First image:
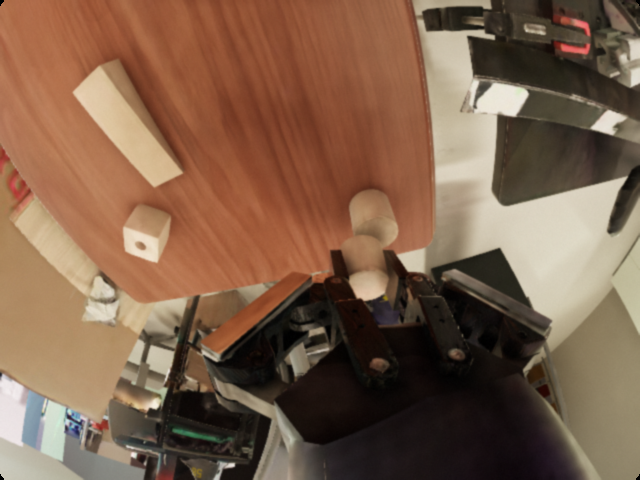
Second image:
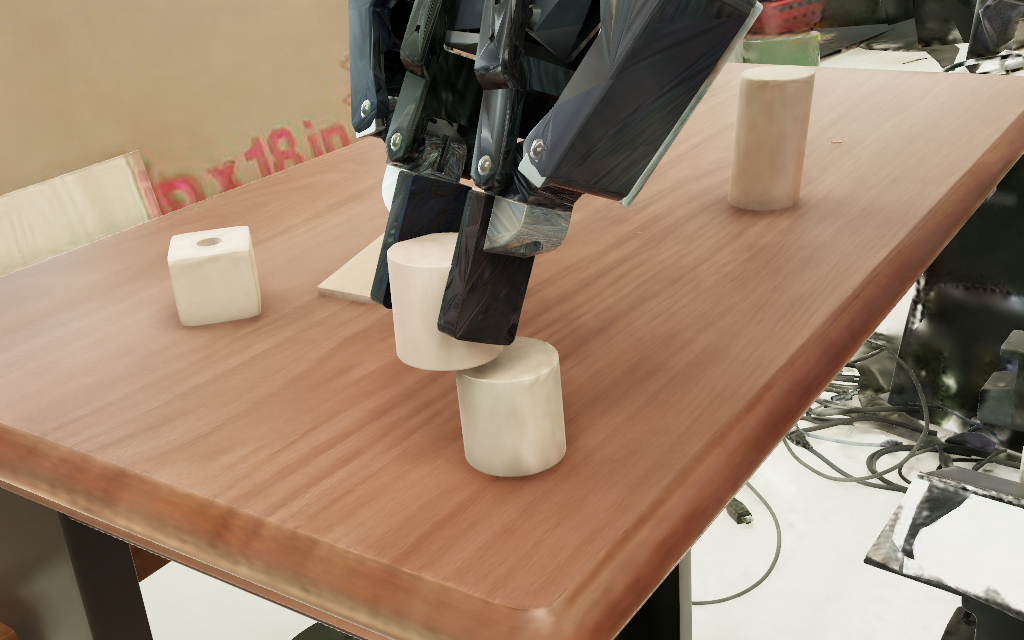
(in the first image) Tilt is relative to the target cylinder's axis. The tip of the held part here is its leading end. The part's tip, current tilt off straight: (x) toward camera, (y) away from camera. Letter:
y

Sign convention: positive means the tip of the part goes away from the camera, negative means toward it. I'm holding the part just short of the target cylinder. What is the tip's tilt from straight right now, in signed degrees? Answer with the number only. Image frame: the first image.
3

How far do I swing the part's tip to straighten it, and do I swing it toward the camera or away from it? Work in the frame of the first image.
3°, toward the camera

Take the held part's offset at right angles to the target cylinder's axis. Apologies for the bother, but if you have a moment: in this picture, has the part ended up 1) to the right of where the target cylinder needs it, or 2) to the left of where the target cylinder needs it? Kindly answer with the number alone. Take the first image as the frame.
2

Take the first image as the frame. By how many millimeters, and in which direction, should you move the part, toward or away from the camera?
8.7 mm toward the camera

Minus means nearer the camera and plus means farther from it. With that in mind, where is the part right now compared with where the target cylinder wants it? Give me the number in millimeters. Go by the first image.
+8.7 mm
